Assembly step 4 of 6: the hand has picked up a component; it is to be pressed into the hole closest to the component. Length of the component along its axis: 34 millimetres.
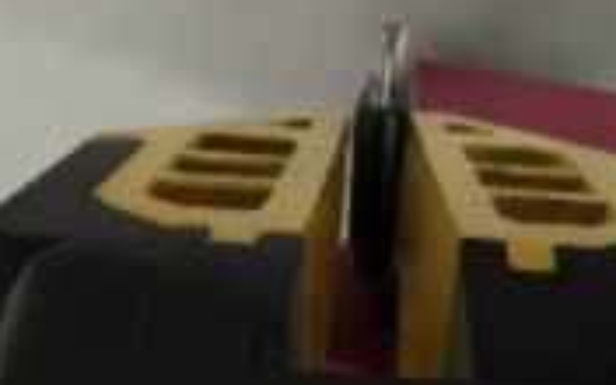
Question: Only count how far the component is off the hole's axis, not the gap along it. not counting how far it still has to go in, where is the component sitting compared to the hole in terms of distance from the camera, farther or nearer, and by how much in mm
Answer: farther, 3.5 mm
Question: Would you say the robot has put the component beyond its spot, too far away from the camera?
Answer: Yes
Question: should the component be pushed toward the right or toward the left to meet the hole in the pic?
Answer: toward the right
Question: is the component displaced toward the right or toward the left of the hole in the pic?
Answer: toward the left
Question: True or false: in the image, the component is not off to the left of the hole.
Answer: False
